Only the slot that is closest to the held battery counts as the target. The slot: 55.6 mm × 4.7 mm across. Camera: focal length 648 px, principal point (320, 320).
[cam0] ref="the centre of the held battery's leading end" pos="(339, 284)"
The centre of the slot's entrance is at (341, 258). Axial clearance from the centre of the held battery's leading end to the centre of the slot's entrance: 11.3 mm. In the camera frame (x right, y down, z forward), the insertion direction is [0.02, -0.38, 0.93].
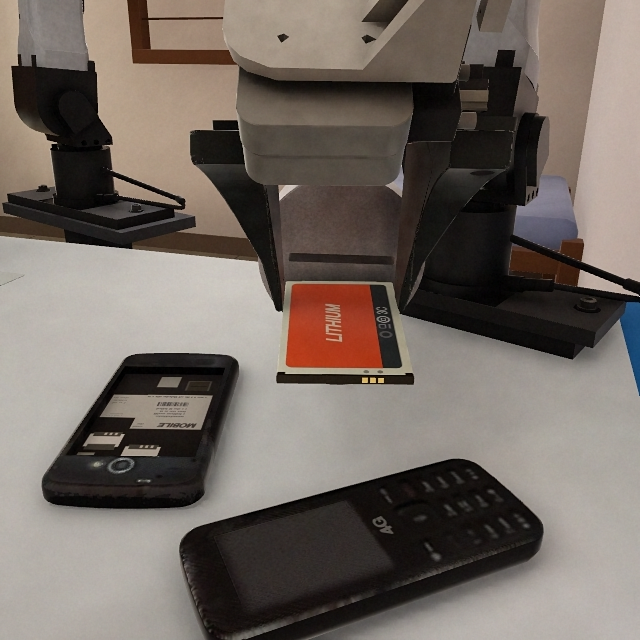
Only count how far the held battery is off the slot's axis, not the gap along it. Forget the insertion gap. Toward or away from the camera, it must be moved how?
Toward the camera
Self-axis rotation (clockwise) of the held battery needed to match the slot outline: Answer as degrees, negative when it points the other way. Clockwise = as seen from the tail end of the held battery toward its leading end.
1
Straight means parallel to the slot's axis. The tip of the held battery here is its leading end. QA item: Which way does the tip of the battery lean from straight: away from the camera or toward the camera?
The tip leans 7° toward the camera.
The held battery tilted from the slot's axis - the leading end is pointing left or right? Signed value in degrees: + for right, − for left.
-1
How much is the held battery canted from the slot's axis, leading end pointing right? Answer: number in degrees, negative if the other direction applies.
-1
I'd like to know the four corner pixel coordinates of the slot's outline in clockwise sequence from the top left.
(288, 252), (394, 256), (394, 264), (288, 261)
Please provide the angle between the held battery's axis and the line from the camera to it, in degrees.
26°
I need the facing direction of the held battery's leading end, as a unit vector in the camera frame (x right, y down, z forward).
[0.00, -0.48, 0.88]
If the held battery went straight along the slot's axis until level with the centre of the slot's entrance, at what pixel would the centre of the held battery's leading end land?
(338, 277)
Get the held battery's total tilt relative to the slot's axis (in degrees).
7°
